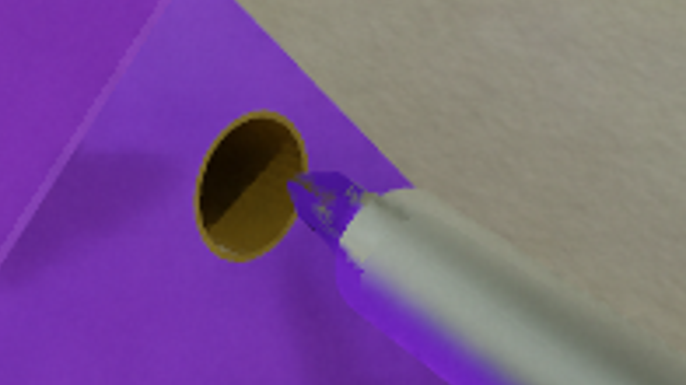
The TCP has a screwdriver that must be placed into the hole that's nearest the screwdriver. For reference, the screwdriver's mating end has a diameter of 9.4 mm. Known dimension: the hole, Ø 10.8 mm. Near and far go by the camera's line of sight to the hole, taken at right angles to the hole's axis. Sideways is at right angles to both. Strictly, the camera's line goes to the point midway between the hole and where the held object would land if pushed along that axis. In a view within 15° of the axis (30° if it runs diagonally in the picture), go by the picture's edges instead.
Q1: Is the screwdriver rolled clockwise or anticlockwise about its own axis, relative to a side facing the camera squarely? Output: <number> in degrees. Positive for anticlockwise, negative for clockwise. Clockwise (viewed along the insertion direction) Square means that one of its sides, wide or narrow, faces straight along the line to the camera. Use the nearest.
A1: -6
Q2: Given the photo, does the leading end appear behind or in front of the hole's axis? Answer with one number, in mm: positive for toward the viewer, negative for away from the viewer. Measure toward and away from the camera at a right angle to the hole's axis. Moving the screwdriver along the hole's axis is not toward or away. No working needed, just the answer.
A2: 3.1
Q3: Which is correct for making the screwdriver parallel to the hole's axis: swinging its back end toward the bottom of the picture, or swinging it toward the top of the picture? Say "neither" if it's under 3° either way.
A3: Up
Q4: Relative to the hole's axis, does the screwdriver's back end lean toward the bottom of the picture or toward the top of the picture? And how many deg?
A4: Down, 9°
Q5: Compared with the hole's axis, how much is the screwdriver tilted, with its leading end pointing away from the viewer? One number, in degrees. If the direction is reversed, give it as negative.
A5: 9
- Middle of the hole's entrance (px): (252, 186)
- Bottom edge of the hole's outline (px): (227, 253)
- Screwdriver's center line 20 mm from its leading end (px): (482, 312)
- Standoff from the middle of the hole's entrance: 6.1 mm
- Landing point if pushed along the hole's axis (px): (232, 158)
